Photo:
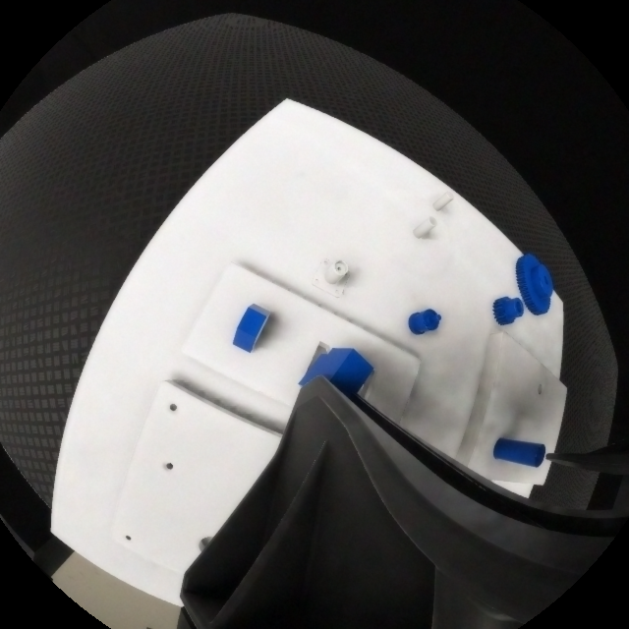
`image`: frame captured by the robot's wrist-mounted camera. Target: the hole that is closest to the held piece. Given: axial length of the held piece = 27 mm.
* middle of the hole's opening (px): x=321, y=363
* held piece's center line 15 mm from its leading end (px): x=332, y=378
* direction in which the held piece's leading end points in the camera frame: [-0.39, 0.11, 0.91]
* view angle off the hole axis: 16°
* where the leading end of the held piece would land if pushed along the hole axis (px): x=311, y=373
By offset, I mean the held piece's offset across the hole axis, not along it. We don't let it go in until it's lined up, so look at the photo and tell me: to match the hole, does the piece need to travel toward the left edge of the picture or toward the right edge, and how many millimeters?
Toward the right edge, 4.9 mm
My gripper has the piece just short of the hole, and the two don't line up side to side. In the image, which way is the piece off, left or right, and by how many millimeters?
Left, 4.9 mm
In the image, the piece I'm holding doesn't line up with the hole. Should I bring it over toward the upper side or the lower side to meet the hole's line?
upper
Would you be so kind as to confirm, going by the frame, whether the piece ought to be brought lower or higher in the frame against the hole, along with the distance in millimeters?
Higher, 5.2 mm
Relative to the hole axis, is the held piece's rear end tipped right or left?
right
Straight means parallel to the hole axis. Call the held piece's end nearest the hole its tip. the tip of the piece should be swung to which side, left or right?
right
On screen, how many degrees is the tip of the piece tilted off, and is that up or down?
5°, up
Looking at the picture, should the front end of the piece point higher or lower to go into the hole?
lower
